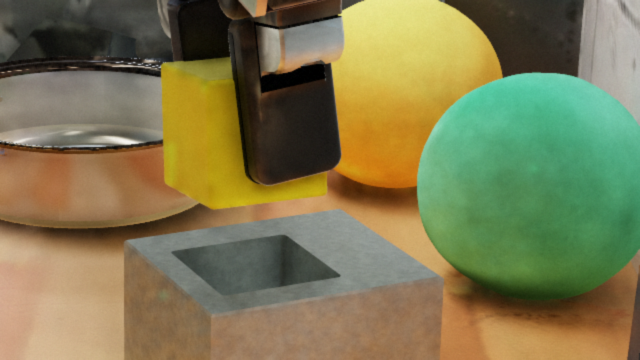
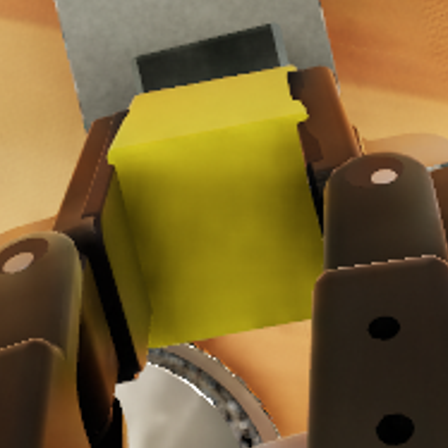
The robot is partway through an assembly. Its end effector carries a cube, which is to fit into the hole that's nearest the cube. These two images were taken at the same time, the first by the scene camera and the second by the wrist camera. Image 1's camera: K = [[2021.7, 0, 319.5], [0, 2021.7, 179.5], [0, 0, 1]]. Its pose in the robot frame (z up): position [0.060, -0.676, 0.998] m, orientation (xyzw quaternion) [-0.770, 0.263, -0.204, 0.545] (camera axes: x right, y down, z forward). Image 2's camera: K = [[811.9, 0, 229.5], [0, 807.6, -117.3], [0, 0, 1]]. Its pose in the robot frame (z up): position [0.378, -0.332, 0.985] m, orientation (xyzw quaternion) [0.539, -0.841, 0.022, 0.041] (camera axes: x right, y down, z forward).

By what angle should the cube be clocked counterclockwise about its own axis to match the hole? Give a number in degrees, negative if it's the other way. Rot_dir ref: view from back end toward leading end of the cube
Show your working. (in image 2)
Across its leading end, its midline runs from [149, 174] to [311, 143]
Matched to the hole, that would run from [149, 176] to [311, 141]
So it's rolled about 2° clockwise
=> 2
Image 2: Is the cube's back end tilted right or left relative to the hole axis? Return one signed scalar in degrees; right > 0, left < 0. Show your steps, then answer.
Leading end at [230, 159]
20 mm back along its center line: [228, 206]
If it were straight, that would be at [242, 204]
The difference has a component of 14.6 px left
At about 6.63 px/mm, that's 14.6 / 6.63 = 2.2 mm
Its back end leans asin(2.2 / 20) = 6° that way, so its leading end points right
=> -6
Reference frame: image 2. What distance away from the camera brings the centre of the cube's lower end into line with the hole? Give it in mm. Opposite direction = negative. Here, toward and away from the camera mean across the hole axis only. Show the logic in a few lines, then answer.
Image 2: leading end at [230, 159], hole at [221, 113]
Image 1: leading end at [244, 190], hole at [254, 263]
Let g be the gap along the axis, d the offset away from image 2's camera, and s the offset to the right in image 2
s ≈ -0.7 mm
In image 2 it looks 7.8 mm out along the axis: 0.29 g + 0.96 d + 0.01 s = 7.8
In image 1 it looks 16.9 mm out along the axis: 0.93 g - 0.17 d - 0.32 s = 16.9
Solving: g = 18.4 mm, d = 2.6 mm
=> -2.6
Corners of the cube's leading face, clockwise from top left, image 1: [163, 184], [276, 171], [329, 196], [210, 211]
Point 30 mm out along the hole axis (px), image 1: [257, 142]
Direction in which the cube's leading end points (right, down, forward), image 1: [0.01, 0.97, 0.22]
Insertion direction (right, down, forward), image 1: [-0.03, 0.95, 0.32]
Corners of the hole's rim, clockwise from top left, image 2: [129, 58], [279, 21], [312, 167], [164, 207]
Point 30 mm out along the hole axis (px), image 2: [237, 167]
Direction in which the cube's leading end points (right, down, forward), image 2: [0.02, -0.02, 1.00]
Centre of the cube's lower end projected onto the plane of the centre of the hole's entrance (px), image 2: [221, 127]
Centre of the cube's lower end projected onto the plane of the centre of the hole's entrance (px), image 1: [243, 264]
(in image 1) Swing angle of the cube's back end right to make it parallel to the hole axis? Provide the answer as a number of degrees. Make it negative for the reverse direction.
2
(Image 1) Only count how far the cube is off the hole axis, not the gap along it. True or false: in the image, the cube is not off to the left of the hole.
False
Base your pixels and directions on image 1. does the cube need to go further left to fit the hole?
no
